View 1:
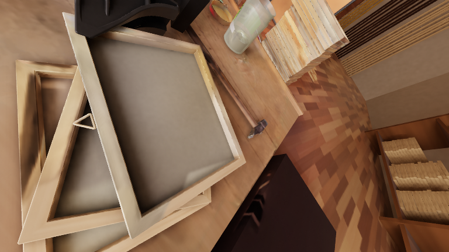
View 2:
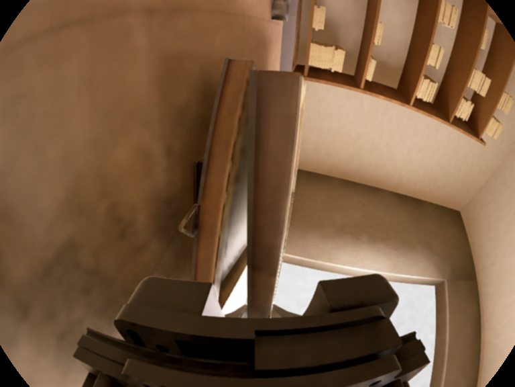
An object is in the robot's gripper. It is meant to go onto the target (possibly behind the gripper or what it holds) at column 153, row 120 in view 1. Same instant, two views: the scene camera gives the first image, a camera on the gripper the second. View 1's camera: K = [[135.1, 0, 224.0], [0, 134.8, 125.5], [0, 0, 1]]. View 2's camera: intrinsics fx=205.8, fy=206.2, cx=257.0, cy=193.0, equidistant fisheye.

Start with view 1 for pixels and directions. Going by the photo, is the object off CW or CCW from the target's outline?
It's off 21° CCW.
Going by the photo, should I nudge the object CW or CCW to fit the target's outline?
Nudge it 21° CW.
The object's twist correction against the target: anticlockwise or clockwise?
The twist correction is clockwise.
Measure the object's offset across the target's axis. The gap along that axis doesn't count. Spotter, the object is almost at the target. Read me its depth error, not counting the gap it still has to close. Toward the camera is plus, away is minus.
-16 mm
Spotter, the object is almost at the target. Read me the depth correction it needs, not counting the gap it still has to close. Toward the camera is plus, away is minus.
+16 mm
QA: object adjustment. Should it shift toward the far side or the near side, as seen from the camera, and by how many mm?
Near side, 16 mm
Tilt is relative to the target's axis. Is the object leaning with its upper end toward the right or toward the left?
Its upper end is leaning toward the right.
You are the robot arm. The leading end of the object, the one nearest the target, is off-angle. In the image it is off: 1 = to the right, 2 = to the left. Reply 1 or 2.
2
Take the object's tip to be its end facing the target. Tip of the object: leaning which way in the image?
Left
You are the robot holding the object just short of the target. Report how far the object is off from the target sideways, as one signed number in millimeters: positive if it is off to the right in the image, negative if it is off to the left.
+12 mm
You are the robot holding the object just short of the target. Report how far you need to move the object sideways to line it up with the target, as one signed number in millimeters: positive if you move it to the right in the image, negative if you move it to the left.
-12 mm
